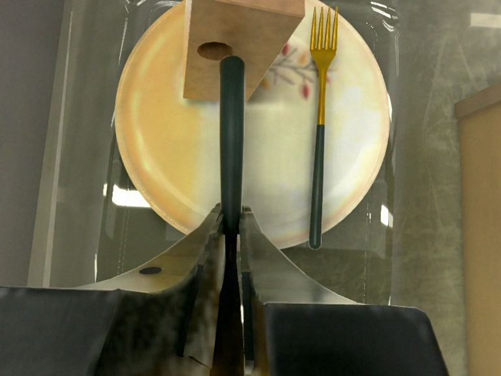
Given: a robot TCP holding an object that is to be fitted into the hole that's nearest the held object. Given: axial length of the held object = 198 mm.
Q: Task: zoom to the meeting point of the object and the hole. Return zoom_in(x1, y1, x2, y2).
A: zoom_in(170, 30, 320, 180)
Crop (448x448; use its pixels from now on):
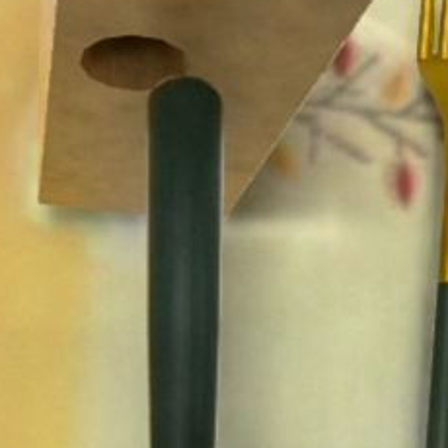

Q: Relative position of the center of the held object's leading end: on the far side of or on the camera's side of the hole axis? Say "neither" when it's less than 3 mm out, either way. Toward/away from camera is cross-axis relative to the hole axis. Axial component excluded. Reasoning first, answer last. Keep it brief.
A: Leading end at [185, 85], hole at [135, 64]
Gap along the axis ≈ 4.6 mm
Pushed straight in, it lands at [185, 59]
Its miss has a component of 7.0 px towards the camera
Scale that way ≈ 3.32 px/mm
Offset = 7.0 / 3.32 = 2.1 mm
Answer: neither

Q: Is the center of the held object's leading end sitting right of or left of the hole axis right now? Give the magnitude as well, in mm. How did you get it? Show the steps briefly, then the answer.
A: Leading end at [185, 85], hole at [135, 64]
Gap along the axis ≈ 4.6 mm
Pushed straight in, it lands at [185, 59]
Its miss has a component of 50.1 px right
Scale that way ≈ 5.77 px/mm
Offset = 50.1 / 5.77 = 8.7 mm
Answer: 8.7 mm right

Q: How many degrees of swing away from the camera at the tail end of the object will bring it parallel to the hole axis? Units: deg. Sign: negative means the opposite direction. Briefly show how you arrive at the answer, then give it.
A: If it were straight, the object would be seen about 60° from end-on
It's seen about 57° from end-on
Its tail end leans 60 - 57 = 3° towards the camera, so its leading end points away from the camera
Answer: 3

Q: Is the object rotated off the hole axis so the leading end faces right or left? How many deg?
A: 1° right

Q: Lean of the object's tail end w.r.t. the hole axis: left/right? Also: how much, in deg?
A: 1° left
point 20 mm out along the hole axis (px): [135, 175]
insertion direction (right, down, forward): [-0.01, -1.00, 0.08]
